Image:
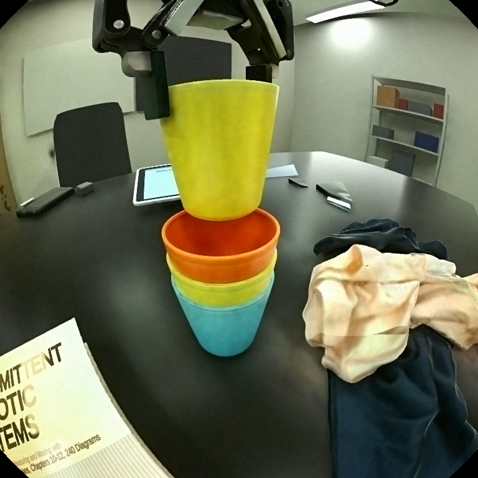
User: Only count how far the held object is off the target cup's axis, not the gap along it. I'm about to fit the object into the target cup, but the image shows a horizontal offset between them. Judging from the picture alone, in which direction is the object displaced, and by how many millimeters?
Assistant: Right, 1.3 mm.
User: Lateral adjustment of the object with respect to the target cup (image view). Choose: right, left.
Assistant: Left
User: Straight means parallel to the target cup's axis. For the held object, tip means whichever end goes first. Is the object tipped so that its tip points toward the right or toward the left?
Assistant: Its tip points toward the right.
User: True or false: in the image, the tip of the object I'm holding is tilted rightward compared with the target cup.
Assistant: True
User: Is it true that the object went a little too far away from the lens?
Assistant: Yes
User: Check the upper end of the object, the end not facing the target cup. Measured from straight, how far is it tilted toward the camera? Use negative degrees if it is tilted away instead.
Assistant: 3°
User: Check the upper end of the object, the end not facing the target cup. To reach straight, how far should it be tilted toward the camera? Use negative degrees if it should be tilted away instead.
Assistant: -3°
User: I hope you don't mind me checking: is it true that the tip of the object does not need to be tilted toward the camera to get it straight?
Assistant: No
